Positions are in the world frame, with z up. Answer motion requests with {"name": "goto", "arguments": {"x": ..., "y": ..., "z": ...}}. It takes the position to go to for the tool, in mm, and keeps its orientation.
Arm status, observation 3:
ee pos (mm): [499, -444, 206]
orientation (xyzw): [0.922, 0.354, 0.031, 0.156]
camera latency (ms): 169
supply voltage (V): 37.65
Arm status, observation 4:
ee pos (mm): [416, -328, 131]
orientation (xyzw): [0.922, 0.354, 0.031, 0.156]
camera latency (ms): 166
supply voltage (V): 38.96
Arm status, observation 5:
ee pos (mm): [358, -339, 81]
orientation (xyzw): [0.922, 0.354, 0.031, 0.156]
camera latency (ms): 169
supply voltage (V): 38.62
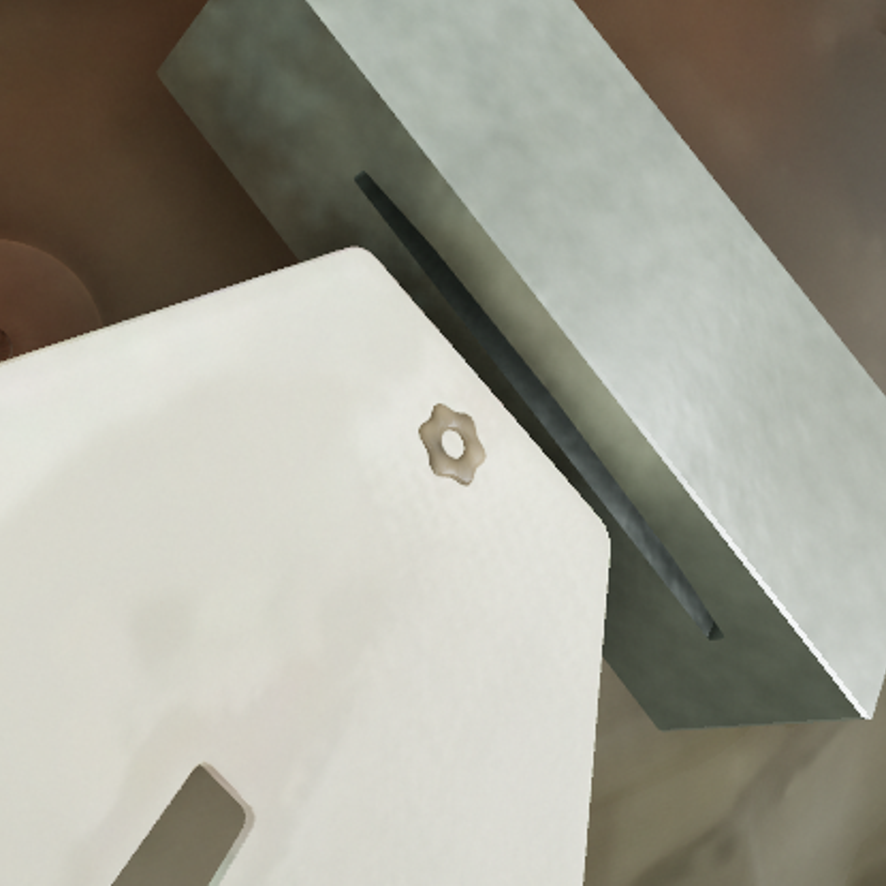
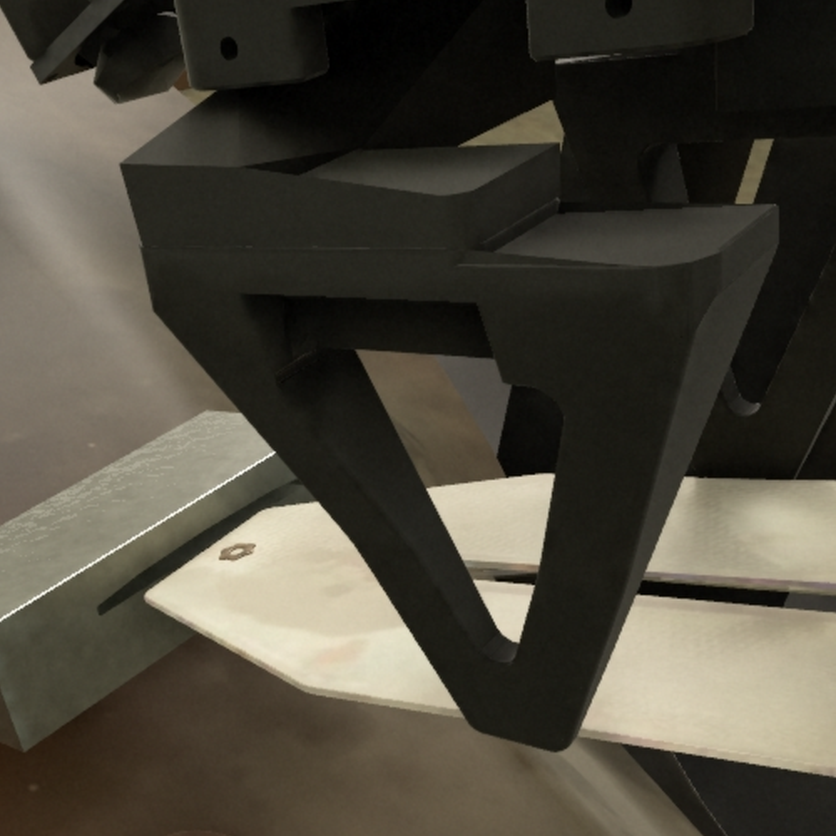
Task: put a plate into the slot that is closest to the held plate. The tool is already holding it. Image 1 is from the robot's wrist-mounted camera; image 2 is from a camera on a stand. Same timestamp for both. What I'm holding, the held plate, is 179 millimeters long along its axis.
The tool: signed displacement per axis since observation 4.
[-58, -11, -50]
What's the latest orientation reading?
[0.922, 0.354, 0.031, 0.156]
